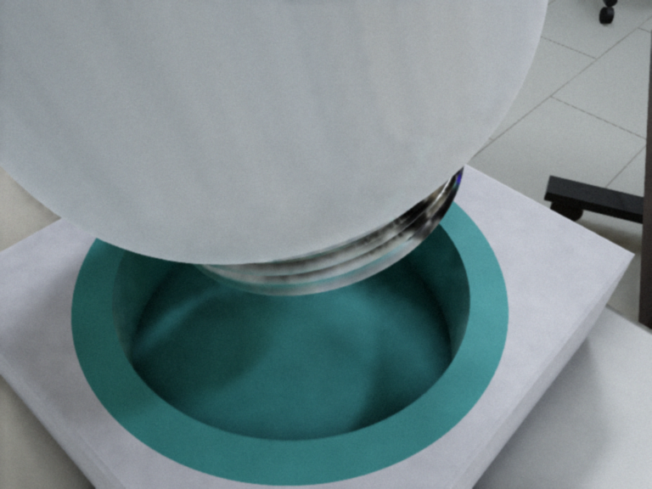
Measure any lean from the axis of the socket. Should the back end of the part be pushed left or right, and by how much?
Right, 15°
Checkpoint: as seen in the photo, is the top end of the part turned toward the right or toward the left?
left
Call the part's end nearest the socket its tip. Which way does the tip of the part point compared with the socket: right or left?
Right
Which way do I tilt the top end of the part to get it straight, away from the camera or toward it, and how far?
Away from the camera, 7 degrees
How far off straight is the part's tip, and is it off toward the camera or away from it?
7°, away from the camera
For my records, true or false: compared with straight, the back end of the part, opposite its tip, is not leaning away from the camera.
True
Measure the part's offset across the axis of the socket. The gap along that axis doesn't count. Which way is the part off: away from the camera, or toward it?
away
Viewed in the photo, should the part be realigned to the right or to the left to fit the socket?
Left
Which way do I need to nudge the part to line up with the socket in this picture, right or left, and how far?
Left, 3.4 mm
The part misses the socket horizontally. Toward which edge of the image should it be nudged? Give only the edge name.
left
